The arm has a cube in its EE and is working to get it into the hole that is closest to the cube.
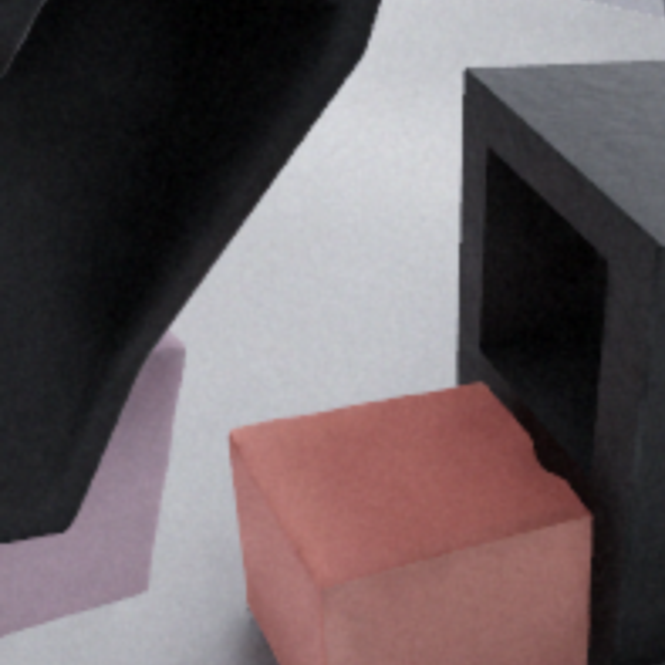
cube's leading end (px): (88, 393)
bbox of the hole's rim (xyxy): [479, 143, 609, 481]
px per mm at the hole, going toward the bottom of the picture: 7.0
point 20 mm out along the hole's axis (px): (389, 336)
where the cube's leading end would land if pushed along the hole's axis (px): (539, 312)
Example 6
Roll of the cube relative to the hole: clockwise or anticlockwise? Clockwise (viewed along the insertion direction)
clockwise
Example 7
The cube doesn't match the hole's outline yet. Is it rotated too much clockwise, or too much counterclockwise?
It's rotated too much clockwise.
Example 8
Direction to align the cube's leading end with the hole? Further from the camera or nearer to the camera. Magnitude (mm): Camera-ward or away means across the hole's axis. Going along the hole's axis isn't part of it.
0 mm
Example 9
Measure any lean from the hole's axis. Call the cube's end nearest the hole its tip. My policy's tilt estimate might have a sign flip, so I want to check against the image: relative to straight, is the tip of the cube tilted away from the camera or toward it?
The tip is tilted away from the camera.
